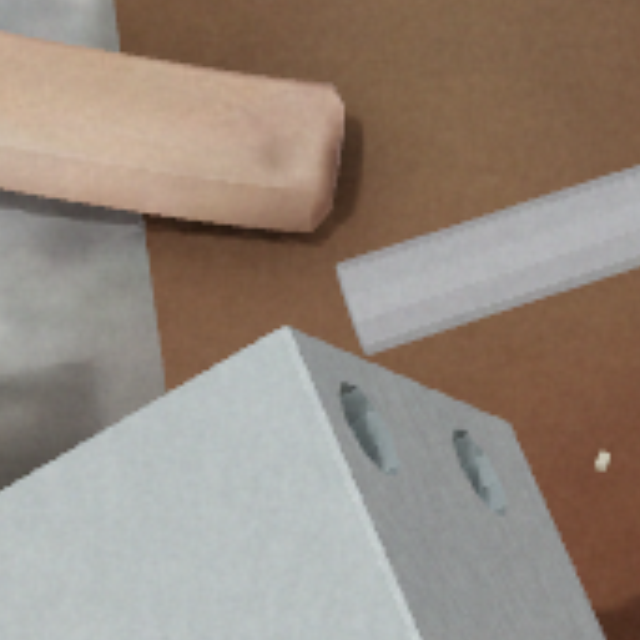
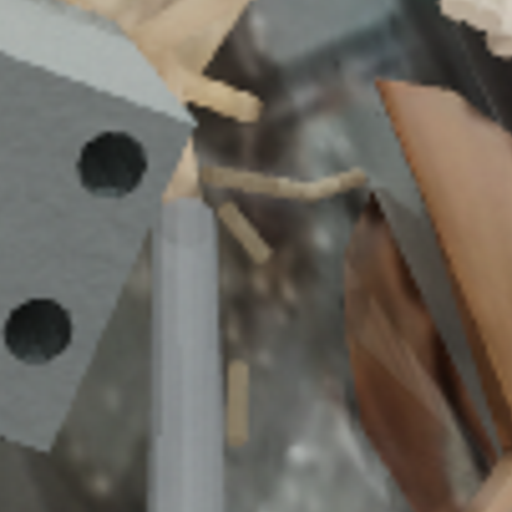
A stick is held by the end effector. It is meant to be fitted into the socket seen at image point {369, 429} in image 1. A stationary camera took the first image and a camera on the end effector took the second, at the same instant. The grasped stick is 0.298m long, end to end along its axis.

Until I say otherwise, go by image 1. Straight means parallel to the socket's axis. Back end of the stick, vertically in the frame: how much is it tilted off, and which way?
12°, down
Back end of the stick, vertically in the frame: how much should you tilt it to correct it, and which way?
12°, up
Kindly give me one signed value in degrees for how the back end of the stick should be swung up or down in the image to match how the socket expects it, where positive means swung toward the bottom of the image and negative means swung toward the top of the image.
-12°
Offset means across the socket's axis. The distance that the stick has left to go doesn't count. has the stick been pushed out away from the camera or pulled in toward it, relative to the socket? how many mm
pushed out away from the camera, 6.5 mm
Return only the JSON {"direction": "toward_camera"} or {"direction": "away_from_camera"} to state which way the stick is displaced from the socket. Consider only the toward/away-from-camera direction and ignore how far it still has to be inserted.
{"direction": "away_from_camera"}
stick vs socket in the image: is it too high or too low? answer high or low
high
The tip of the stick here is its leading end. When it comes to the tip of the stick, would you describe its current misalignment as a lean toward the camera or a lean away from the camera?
Toward
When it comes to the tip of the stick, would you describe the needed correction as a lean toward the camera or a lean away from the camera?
Away
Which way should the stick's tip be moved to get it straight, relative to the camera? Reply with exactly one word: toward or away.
away
